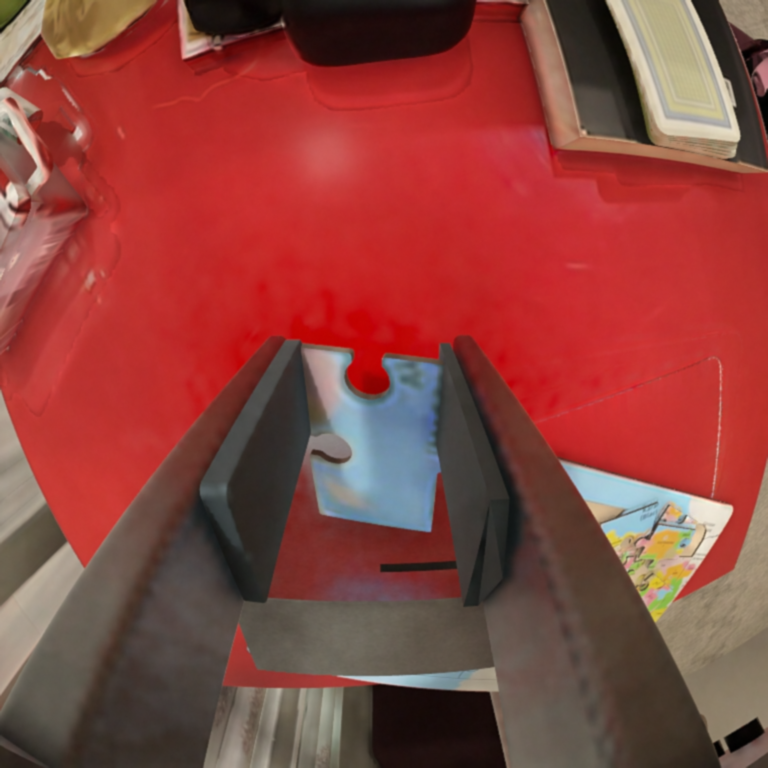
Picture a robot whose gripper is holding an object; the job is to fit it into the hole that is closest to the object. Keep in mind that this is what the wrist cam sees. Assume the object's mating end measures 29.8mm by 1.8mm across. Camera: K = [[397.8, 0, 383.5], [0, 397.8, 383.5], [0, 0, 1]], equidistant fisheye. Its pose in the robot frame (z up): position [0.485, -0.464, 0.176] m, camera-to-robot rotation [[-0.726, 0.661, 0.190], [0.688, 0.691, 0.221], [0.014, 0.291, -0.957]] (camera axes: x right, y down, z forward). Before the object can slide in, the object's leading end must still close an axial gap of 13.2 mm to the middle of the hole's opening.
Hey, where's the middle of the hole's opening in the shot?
(437, 565)
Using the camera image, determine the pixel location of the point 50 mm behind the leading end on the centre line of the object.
(372, 353)
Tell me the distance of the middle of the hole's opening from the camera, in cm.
11.3 cm
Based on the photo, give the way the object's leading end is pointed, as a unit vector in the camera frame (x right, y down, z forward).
[-0.01, 0.83, 0.55]
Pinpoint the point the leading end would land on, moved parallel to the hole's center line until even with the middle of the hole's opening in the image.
(374, 559)
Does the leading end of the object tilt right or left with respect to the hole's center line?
Left
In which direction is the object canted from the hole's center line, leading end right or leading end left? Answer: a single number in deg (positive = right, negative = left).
-2
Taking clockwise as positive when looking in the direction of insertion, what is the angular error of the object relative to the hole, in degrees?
14°
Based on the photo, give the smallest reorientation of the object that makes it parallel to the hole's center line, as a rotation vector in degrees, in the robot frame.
[12, -11, 1]
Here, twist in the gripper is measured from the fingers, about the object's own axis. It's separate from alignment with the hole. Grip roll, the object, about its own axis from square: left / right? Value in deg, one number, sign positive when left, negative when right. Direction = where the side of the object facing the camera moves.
13
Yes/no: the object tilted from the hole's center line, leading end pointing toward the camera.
No
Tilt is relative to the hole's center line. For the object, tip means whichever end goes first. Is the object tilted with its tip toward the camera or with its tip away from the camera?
It's tilted 17° with its tip away from the camera.
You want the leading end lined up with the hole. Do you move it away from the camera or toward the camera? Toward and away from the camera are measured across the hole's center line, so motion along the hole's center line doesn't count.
Toward
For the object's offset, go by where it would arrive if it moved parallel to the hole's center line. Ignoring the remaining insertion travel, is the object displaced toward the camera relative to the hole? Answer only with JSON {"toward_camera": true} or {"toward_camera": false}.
{"toward_camera": false}
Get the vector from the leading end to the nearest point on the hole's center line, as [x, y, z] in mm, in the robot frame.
[-12.7, 11.7, 3.7]
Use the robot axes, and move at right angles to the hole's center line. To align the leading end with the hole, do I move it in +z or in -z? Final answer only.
+z
